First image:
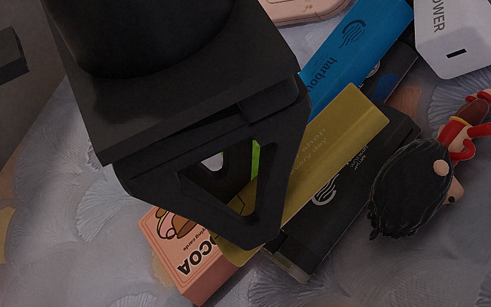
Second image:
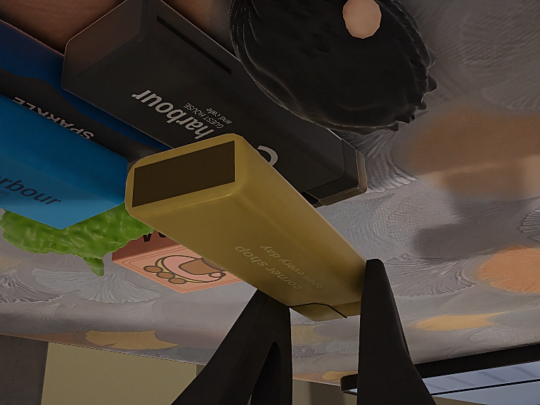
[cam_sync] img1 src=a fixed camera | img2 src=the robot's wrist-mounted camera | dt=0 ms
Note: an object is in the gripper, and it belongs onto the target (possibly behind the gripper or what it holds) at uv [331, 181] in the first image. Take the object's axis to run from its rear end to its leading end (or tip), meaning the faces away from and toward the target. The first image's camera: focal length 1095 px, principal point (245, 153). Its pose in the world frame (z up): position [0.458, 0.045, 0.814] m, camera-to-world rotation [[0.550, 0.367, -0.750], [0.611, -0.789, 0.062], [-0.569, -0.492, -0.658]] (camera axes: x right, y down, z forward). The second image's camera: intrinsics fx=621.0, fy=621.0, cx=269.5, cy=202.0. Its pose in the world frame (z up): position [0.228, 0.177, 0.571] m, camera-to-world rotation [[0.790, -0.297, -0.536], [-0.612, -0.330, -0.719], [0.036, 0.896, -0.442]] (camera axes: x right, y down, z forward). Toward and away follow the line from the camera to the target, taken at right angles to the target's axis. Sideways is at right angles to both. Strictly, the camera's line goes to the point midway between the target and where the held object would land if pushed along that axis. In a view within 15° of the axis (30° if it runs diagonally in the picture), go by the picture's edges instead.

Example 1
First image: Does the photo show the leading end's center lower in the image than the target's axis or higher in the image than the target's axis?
Lower
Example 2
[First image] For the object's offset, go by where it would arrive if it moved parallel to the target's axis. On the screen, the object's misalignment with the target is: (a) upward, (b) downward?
(b) downward
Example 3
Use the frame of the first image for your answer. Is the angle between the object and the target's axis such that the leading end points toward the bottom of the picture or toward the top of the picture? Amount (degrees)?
Up, 1°
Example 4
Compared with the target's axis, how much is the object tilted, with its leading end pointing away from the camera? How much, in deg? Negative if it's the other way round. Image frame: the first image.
-1
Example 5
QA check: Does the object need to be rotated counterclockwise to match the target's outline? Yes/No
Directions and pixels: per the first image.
Yes
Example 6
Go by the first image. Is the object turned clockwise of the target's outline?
Yes.
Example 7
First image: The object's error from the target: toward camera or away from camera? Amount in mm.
Toward camera, 6.5 mm.
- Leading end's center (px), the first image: (304, 182)
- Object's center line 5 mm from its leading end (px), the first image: (296, 176)
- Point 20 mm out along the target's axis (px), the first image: (305, 157)
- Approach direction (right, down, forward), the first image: [0.57, 0.49, 0.66]
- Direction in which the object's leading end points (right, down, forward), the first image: [0.59, 0.49, 0.65]
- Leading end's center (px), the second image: (282, 225)
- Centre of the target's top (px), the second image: (237, 149)
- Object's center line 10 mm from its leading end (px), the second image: (284, 268)
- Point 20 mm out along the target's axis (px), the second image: (239, 230)
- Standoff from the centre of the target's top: 17.8 mm
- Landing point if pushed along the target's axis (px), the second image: (279, 155)
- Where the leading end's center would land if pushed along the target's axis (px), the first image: (327, 203)
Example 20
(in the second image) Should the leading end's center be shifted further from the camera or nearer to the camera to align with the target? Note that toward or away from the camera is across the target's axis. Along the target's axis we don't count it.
Nearer
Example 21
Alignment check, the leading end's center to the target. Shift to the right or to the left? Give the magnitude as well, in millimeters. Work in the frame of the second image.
Left, 9.4 mm
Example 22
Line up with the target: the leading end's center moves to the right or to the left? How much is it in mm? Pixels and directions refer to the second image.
Left, 9.4 mm
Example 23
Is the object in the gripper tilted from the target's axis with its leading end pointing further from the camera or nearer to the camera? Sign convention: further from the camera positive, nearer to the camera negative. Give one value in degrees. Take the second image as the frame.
-1
